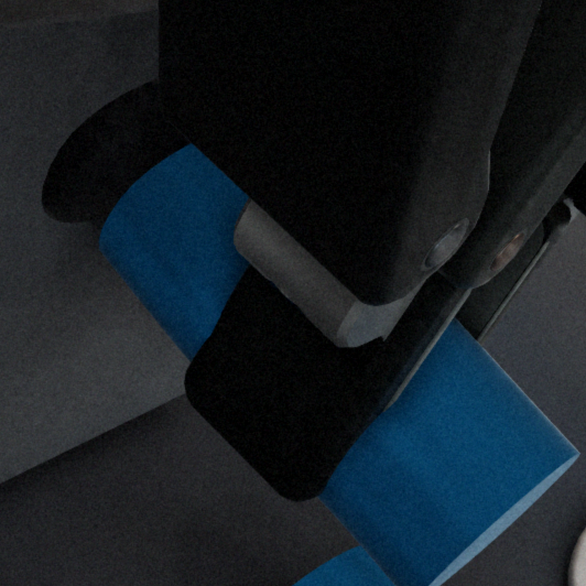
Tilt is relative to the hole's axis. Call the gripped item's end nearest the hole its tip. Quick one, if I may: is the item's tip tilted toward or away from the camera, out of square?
Toward

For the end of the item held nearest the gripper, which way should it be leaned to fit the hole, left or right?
right

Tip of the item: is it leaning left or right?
Right.

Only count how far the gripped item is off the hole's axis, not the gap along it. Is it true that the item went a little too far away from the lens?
Yes

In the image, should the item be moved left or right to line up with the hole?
Left

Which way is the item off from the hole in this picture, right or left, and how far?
Right, 1 mm
